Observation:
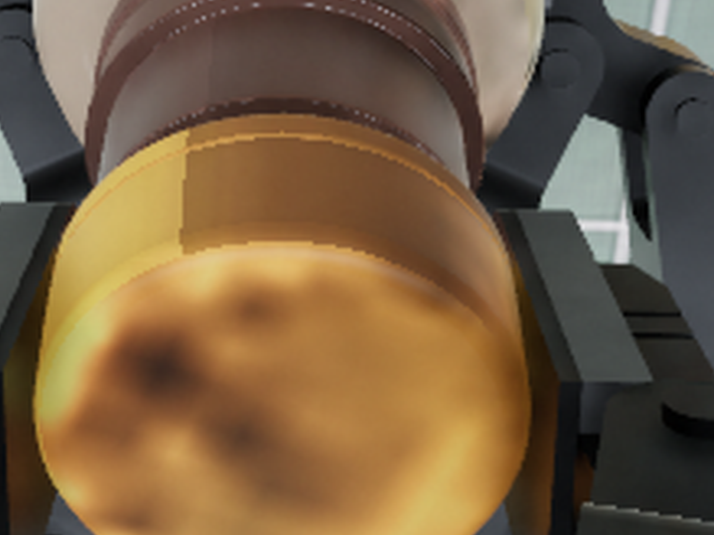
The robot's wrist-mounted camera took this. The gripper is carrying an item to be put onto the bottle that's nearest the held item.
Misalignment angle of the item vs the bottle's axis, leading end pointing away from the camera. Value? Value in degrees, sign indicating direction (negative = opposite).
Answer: 2
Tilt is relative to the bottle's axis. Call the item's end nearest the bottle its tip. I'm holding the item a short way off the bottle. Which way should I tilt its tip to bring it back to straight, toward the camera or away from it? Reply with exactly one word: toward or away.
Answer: toward
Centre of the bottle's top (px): [280, 258]
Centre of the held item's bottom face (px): [281, 306]
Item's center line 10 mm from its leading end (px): [280, 384]
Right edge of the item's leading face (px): [513, 309]
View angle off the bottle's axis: 40°
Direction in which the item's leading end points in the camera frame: [0.04, -0.53, 0.85]
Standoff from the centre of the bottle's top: 6 mm
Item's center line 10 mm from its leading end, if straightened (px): [280, 388]
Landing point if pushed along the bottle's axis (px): [281, 261]
